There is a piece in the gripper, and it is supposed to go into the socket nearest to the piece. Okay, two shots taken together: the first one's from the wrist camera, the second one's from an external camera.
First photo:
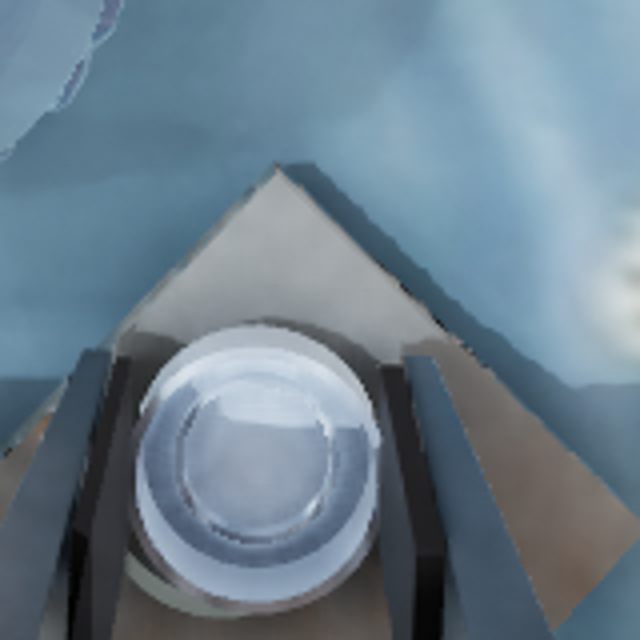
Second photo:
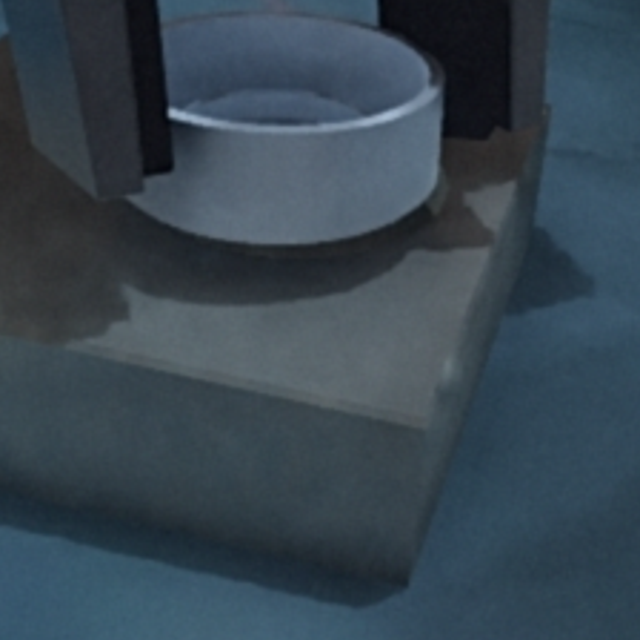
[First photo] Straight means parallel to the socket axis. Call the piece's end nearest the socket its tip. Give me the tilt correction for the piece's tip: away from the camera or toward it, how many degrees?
Away from the camera, 3.6°
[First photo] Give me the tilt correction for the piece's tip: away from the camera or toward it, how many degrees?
Away from the camera, 3.6°
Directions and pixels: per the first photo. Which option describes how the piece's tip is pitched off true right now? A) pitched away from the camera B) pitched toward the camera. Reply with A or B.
B
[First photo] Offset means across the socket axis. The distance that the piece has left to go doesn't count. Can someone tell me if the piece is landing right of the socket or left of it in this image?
It's landing right of it.
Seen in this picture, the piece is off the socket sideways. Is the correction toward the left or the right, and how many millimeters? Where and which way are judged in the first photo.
Toward the left, 4.6 mm
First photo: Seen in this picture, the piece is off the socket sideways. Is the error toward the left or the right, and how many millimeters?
Toward the right, 4.6 mm
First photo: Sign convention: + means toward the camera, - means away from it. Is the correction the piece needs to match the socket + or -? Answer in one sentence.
The correction is -.
